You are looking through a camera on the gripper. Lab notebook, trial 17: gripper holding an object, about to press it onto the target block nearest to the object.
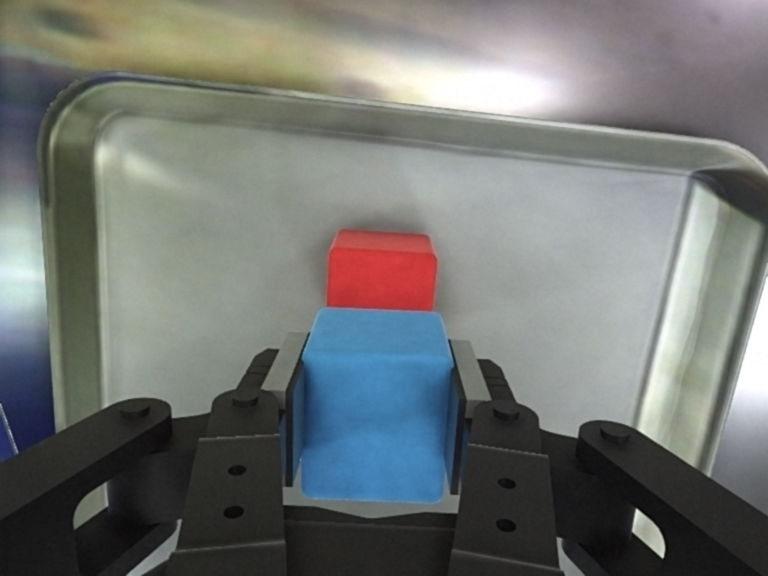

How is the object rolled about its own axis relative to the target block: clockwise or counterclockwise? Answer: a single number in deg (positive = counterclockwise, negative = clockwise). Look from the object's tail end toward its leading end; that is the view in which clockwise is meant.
1.5

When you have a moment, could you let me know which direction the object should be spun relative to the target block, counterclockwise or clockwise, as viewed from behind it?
Clockwise

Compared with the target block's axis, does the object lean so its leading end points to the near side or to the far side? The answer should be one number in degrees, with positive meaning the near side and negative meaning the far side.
-0.3

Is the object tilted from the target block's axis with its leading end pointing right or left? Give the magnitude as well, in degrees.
Right, 0.3°

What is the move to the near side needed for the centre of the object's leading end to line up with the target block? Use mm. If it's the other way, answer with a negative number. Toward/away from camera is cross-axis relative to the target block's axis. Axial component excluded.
7

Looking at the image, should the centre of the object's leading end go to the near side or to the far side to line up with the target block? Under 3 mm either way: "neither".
Near side
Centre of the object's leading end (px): (377, 370)
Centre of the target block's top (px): (379, 310)
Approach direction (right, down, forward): [0.01, -0.28, 0.96]
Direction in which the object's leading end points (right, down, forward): [0.01, -0.28, 0.96]
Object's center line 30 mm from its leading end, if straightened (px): (375, 423)
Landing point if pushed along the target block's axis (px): (379, 331)
